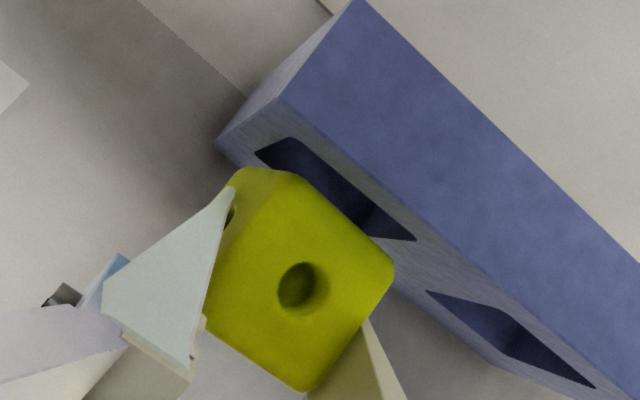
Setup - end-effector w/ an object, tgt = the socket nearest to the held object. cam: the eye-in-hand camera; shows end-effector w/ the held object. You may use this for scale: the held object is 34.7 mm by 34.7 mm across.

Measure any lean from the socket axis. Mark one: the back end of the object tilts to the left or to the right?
left
